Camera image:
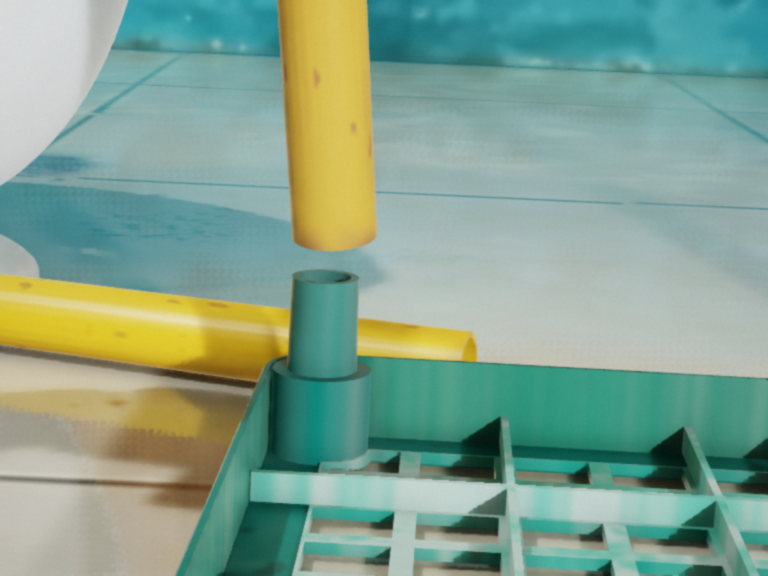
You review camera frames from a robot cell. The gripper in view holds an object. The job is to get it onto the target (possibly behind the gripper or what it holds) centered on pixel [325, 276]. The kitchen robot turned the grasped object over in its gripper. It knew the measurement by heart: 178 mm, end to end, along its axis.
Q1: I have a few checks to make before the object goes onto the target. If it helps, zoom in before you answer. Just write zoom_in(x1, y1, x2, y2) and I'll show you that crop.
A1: zoom_in(110, 0, 520, 410)
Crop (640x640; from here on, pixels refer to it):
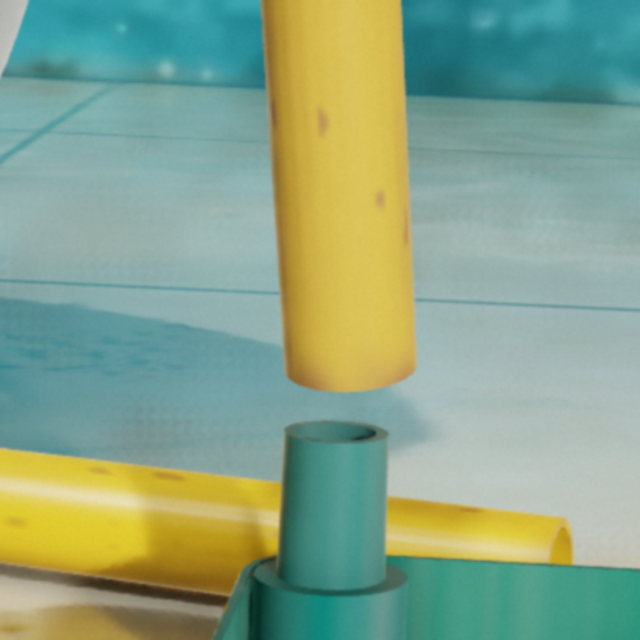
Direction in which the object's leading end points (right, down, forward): [0.04, 0.92, 0.40]
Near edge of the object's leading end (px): [351, 392]
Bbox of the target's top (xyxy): [283, 420, 388, 443]
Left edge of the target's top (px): [283, 429]
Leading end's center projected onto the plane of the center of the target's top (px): [348, 432]
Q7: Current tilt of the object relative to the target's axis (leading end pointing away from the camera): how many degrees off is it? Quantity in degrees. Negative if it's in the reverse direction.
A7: +11
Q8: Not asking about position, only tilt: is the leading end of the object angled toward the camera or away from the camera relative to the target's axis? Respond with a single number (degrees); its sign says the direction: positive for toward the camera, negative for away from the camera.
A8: -11
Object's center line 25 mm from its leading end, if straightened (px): [357, 197]
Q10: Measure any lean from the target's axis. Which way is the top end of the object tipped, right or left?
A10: It's tipped left.
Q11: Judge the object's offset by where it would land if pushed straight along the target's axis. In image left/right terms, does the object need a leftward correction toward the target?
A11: Yes
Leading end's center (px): [350, 366]
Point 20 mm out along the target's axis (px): [341, 298]
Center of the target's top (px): [336, 431]
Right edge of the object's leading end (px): [417, 364]
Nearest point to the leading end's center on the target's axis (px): [338, 365]
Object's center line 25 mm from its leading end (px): [342, 205]
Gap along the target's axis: 10 mm
